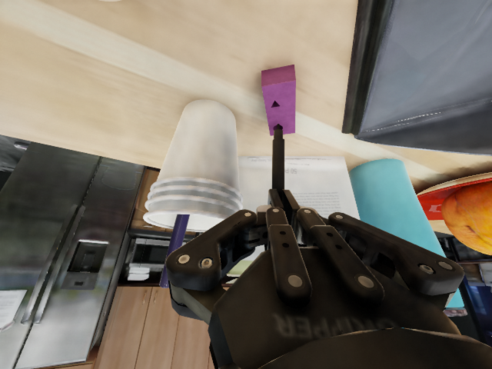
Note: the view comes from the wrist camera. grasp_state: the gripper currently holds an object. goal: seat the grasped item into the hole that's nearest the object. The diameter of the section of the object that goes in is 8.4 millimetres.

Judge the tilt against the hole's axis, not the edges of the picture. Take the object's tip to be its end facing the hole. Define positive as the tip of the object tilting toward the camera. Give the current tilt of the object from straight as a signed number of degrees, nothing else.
17

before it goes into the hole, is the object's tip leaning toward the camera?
yes

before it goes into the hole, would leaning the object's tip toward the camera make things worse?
yes

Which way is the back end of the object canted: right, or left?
It's canted left.

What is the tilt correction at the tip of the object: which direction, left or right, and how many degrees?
Left, 3°

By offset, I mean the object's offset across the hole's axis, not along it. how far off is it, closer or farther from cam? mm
closer, 9.4 mm
